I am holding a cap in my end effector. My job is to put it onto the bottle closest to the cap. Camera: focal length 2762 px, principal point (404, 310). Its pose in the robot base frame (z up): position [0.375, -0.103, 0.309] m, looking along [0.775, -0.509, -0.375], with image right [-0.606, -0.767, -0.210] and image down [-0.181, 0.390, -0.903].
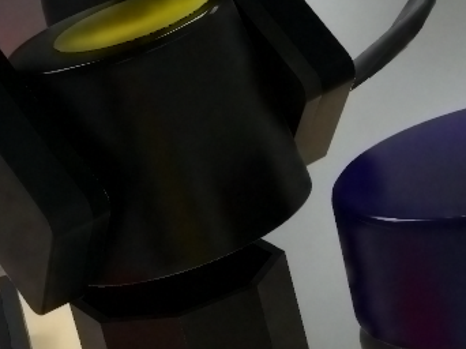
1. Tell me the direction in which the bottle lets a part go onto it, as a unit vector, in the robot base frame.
[0.00, 0.00, -1.00]

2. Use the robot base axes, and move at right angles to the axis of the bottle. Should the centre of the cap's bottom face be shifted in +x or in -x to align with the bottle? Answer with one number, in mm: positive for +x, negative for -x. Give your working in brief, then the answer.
Move right ≈ -2.7 mm, along [-0.48, -0.88, 0.00]
Move away from the camera ≈ -3.1 mm, along [0.88, -0.48, 0.00]
x: -2.7 × -0.48 + -3.1 × 0.88 = -1.4 mm
Final answer: -1.4

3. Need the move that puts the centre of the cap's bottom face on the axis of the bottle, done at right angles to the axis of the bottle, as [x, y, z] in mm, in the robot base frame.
[-1.4, 3.8, 0.0]

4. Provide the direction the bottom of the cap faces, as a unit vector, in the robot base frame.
[-0.06, -0.07, -1.00]

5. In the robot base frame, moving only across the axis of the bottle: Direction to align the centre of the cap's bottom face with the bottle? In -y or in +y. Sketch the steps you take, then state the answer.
Move right ≈ -2.7 mm, along [-0.48, -0.88, 0.00]
Move away from the camera ≈ -3.1 mm, along [0.88, -0.48, 0.00]
y: -2.7 × -0.88 + -3.1 × -0.48 = 3.9 mm
Final answer: +y

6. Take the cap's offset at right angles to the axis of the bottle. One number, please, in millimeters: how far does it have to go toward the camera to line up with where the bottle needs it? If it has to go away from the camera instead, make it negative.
+3.1 mm

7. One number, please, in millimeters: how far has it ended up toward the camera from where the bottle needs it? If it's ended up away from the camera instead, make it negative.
-3.1 mm

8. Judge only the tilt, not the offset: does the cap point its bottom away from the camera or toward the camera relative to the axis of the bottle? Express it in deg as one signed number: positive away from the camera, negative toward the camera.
-1

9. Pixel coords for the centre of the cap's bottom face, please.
(186, 226)

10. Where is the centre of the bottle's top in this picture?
(176, 276)

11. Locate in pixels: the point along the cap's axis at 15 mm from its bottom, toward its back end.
(145, 113)

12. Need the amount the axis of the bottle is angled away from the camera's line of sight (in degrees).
70°

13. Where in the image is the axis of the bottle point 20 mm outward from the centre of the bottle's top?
(135, 121)

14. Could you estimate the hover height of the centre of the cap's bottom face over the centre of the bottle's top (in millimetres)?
4.7 mm

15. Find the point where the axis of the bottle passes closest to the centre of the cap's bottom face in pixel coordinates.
(167, 240)

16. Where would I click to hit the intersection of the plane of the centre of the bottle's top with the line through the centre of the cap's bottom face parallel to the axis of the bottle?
(196, 262)

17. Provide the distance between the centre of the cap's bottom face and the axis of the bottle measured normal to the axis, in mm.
4.1 mm
